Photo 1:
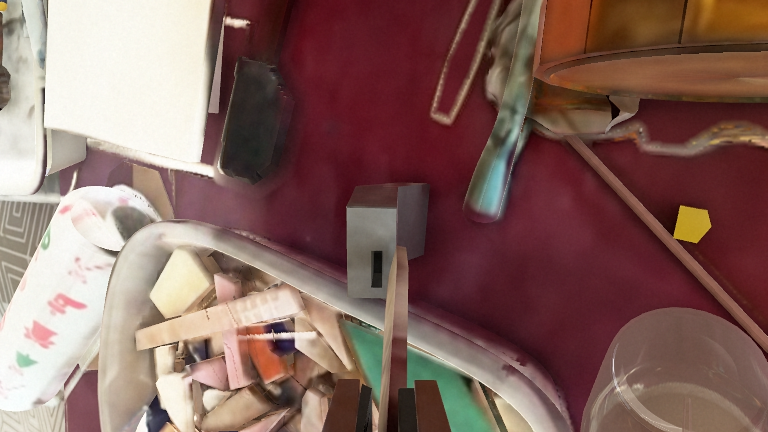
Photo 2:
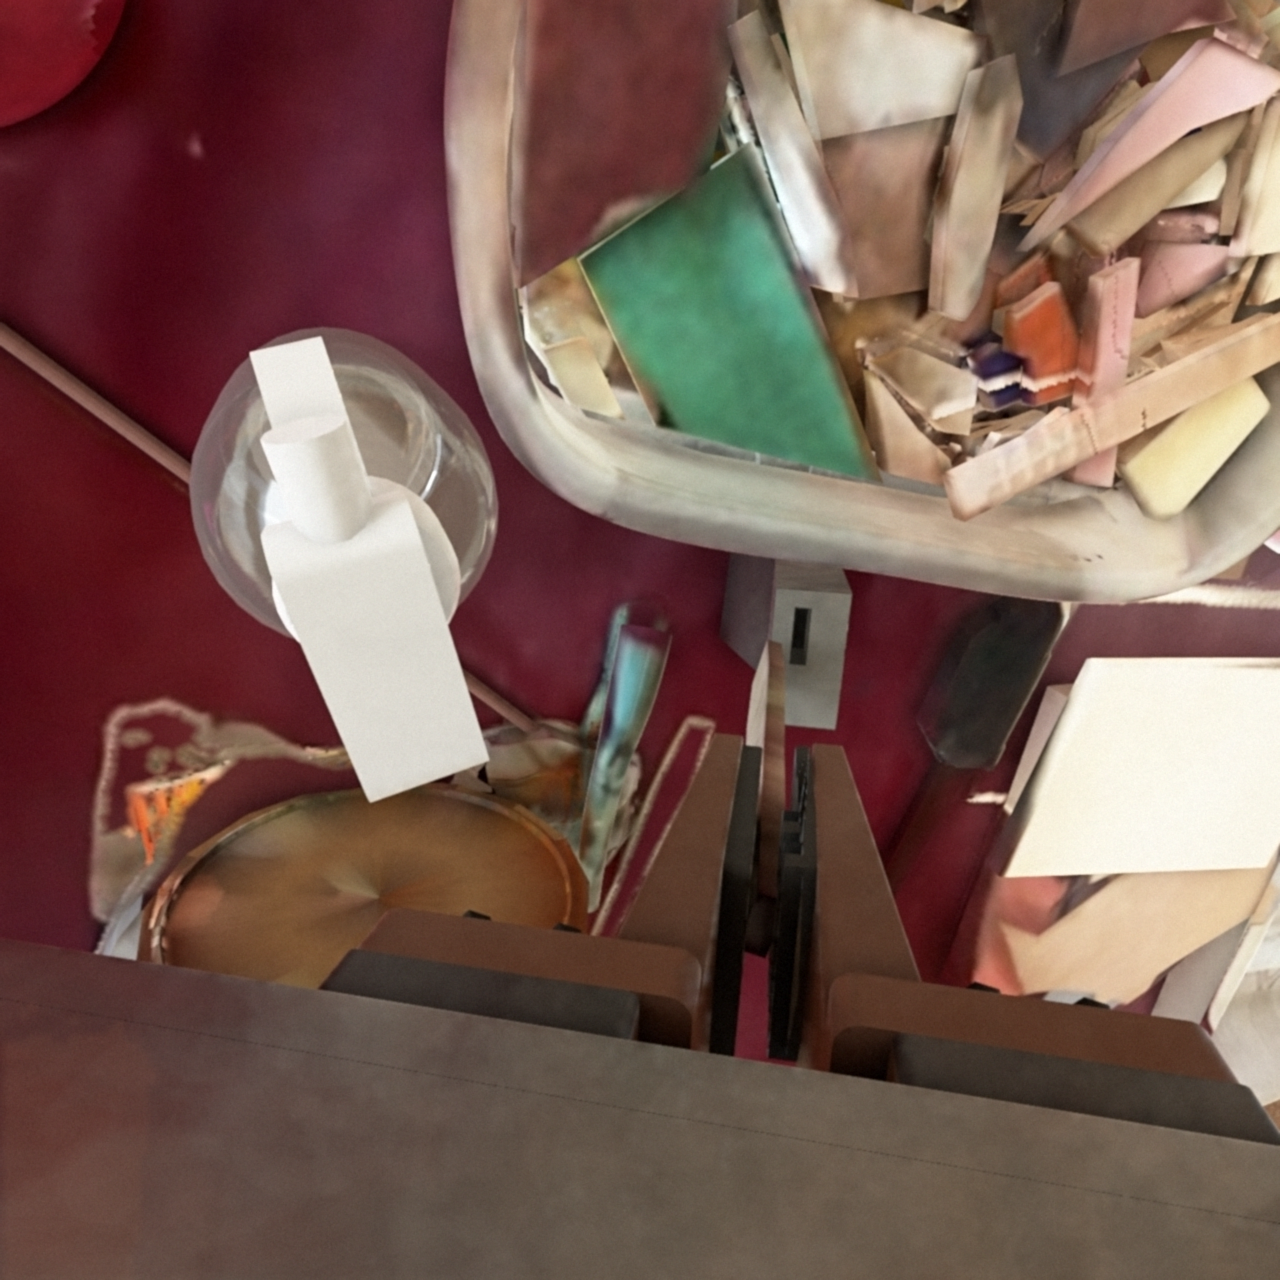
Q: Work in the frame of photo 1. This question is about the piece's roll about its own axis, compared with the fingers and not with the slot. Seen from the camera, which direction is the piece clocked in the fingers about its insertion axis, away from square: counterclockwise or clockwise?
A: clockwise
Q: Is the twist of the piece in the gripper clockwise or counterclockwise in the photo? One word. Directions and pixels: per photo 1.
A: clockwise
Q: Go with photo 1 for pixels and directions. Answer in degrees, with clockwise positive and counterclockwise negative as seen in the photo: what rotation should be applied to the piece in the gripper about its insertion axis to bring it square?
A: -13°
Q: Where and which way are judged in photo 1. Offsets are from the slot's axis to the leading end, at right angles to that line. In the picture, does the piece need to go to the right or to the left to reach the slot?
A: It needs to go to the left.
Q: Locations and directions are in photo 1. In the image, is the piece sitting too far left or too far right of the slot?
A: Right
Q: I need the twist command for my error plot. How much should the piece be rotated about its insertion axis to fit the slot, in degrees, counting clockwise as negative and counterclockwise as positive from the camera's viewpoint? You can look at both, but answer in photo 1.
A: 13°
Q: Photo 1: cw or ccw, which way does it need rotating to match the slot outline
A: ccw
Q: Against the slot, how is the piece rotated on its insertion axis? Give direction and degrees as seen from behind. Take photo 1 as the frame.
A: Clockwise 13°
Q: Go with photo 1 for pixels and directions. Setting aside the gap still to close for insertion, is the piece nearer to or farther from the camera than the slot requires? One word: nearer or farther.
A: nearer
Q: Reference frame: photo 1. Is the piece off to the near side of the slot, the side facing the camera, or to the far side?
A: near
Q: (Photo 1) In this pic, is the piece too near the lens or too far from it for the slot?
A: Too near
